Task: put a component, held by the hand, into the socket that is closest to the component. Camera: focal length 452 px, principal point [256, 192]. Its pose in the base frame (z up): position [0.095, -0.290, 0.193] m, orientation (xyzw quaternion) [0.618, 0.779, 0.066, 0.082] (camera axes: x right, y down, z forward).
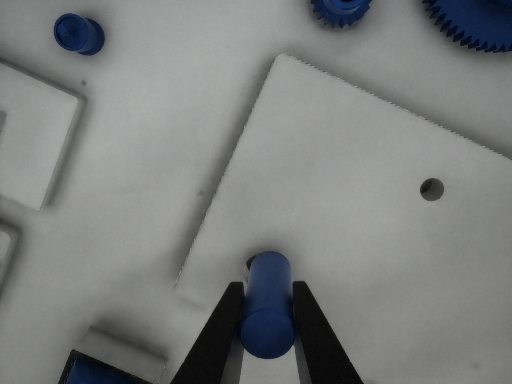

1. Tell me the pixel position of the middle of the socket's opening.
[264, 272]
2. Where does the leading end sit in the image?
[270, 269]
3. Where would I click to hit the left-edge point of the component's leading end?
[250, 268]
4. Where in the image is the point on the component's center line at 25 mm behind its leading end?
[269, 296]
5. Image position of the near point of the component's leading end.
[271, 250]
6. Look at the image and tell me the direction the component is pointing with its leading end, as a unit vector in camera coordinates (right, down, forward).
[0.05, -0.19, 0.98]
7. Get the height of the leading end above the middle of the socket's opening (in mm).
5.6
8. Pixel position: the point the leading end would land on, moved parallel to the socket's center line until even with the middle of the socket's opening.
[270, 264]
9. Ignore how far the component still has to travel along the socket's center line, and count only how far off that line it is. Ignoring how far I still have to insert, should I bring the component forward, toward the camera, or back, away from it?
I should bring it back.
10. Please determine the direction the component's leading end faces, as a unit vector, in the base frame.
[0.01, 0.01, -1.00]
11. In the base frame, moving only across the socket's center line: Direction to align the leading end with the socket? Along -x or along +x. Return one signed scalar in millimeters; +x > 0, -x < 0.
4.0
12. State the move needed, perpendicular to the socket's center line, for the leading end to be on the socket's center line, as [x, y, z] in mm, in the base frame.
[4.0, -1.9, 0.0]
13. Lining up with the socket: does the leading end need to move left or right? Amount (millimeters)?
2.5 mm left
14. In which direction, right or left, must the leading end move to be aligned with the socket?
Left
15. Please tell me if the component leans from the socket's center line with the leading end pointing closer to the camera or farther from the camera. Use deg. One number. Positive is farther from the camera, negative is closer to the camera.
1
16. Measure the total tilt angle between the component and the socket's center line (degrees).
1
